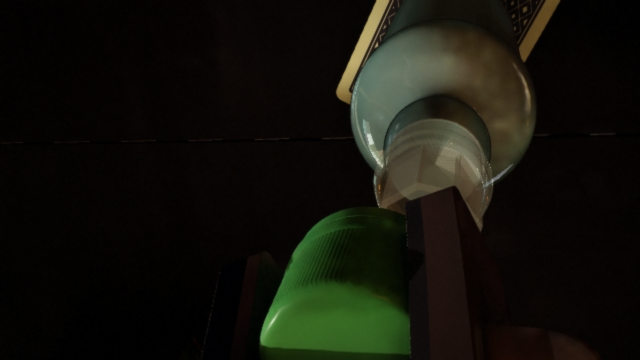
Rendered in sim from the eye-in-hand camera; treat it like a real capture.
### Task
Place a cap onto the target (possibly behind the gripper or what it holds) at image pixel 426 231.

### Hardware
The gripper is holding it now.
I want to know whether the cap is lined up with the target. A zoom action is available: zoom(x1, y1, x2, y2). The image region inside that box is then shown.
zoom(190, 20, 530, 360)
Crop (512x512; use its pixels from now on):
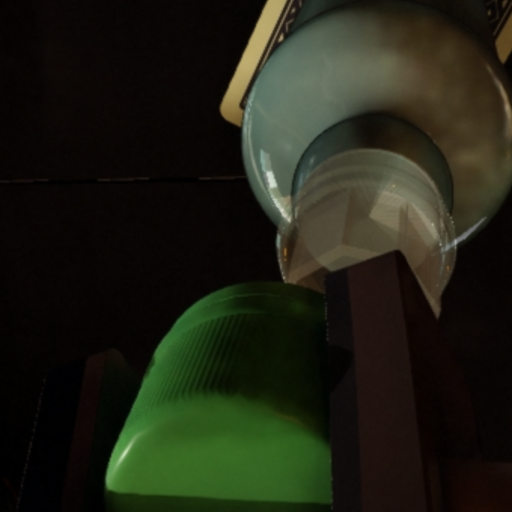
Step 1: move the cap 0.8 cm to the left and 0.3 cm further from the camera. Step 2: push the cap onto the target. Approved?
Not yet. That move goes the wrong way. Shift the cap 0.8 cm to the right and 0.3 cm further from the camera. Then slide it straight on.
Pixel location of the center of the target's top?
[356, 319]
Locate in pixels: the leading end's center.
[273, 386]
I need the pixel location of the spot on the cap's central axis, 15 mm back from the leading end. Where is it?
[253, 471]
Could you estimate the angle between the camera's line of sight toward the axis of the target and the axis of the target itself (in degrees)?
29 degrees
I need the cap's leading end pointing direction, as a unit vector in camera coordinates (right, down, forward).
[0.19, -0.40, 0.90]
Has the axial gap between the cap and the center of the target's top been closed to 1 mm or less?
no
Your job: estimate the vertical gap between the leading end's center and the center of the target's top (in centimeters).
2.3 cm
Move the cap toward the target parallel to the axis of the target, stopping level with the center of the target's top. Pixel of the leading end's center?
[297, 288]
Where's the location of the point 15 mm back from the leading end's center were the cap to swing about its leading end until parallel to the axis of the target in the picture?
[252, 473]
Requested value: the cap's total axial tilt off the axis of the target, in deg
1 degree
